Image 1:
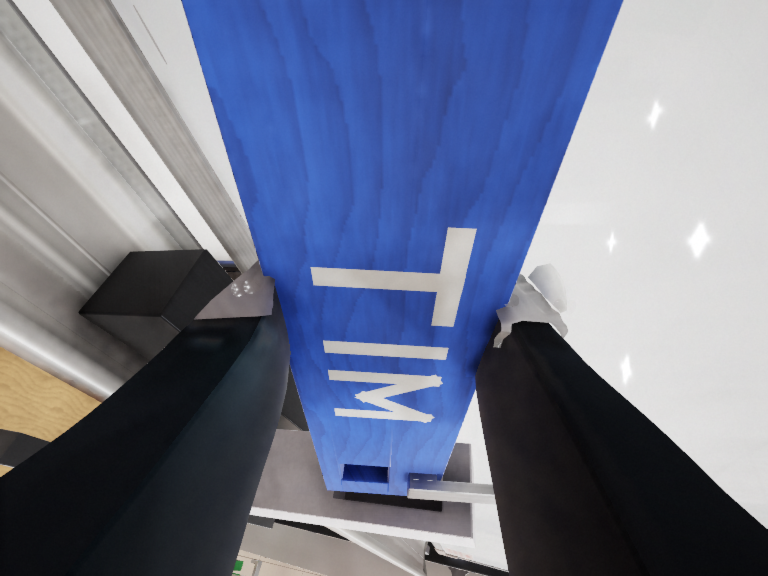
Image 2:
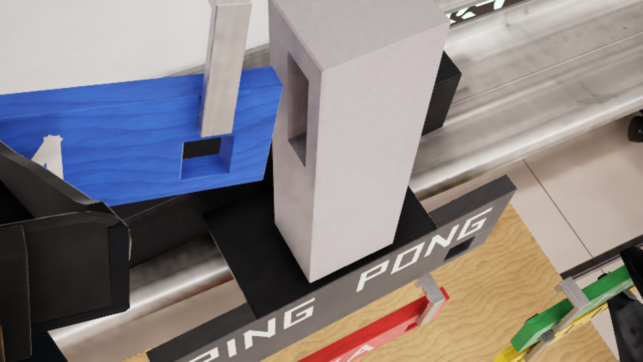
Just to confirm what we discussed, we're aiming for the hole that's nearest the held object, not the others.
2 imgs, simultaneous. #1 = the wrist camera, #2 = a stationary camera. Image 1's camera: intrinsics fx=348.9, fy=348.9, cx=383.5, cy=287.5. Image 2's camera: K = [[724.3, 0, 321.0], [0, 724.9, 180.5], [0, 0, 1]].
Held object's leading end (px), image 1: [381, 481]
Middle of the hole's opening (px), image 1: [387, 486]
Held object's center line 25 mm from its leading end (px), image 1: [382, 452]
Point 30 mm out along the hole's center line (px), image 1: [365, 464]
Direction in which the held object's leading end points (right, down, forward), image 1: [-0.02, 0.72, 0.69]
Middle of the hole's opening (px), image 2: [297, 113]
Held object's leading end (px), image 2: [267, 126]
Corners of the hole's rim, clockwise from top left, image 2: [287, 49], [308, 80], [305, 168], [287, 139]
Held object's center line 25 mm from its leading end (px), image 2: [177, 138]
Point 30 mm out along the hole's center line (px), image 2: [196, 154]
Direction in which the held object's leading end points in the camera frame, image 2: [0.90, -0.16, 0.40]
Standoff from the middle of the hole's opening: 9.2 mm
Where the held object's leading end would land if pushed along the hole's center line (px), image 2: [297, 114]
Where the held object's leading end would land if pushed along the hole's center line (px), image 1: [386, 486]
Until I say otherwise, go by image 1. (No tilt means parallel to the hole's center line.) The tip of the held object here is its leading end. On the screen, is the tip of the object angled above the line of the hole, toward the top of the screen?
No
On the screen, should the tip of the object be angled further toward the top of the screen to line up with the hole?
Yes
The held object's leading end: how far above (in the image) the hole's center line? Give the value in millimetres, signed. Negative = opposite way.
-0.2
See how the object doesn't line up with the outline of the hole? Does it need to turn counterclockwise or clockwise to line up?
clockwise
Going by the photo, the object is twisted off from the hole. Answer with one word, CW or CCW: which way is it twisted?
CCW
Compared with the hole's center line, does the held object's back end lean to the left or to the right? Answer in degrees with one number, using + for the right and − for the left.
13
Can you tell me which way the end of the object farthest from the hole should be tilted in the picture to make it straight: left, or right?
Left
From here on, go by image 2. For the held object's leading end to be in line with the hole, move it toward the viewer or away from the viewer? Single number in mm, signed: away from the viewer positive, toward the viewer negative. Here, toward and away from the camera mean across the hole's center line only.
0.1
